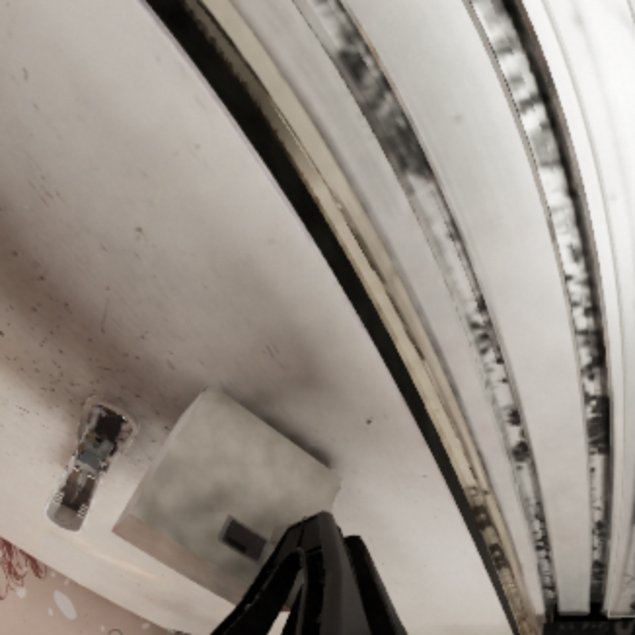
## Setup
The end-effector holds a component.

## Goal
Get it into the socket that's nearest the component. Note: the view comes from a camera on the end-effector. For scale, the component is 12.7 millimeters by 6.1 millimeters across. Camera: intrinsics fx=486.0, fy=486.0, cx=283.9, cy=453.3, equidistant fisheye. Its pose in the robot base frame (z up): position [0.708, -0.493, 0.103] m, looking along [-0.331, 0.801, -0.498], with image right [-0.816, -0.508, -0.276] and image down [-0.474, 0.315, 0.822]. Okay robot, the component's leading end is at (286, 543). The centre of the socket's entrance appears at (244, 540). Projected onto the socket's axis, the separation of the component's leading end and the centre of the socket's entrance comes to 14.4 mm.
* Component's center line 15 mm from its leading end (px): (317, 539)
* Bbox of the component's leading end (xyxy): [269, 526, 302, 559]
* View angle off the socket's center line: 28.0 deg
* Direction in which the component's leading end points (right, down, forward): [-0.64, 0.20, 0.74]
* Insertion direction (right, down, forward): [-0.51, 0.32, 0.80]
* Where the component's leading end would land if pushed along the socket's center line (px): (265, 549)

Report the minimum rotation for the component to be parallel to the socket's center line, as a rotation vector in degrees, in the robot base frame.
[2, 0, 11]

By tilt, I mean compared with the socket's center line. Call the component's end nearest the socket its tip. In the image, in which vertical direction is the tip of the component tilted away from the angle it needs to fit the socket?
Up

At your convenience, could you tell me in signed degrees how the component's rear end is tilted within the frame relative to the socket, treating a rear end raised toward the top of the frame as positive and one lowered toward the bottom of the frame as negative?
-8.2°

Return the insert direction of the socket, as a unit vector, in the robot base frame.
[0.00, 1.00, 0.00]

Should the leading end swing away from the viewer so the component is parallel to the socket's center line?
Yes

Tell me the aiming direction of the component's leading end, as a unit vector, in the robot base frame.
[0.18, 0.98, -0.03]

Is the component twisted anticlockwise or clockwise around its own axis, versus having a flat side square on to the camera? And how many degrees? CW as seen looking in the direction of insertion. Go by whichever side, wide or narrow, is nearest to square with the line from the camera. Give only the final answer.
29.5 deg clockwise

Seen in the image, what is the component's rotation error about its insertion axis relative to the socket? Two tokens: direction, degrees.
anticlockwise 5.7

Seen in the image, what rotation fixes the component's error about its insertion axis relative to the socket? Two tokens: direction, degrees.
clockwise 5.7

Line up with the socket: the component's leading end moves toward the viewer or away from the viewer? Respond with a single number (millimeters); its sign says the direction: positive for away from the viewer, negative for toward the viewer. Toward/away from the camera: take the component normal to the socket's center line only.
-6.5

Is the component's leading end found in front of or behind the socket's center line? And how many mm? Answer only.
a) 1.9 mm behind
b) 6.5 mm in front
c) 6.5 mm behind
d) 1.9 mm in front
c
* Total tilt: 10.7 deg
